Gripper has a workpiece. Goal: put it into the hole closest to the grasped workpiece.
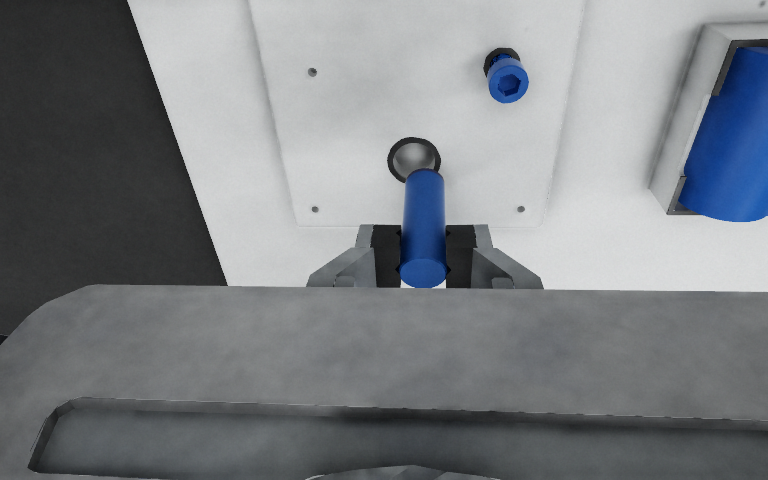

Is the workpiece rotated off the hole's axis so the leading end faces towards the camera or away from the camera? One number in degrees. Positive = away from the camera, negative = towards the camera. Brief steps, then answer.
If it were straight, the workpiece would be seen about 31° from end-on
It's seen about 36° from end-on
Its rear end leans 36 - 31 = 5° away from the camera, so its leading end points towards the camera
So: -5

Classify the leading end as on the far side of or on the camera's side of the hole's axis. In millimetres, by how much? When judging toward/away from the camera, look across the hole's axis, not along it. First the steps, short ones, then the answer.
Leading end at (424, 183), hole at (414, 162)
Gap along the axis ≈ 5.0 mm
Pushed straight in, it lands at (425, 177)
Its miss has a component of 15.1 px away from the camera
Scale that way ≈ 2.13 px/mm
Offset = 15.1 / 2.13 = 7.1 mm
So: Far side, 7.1 mm
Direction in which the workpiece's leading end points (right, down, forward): [0.08, -0.68, 0.73]
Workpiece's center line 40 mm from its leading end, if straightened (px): (423, 244)
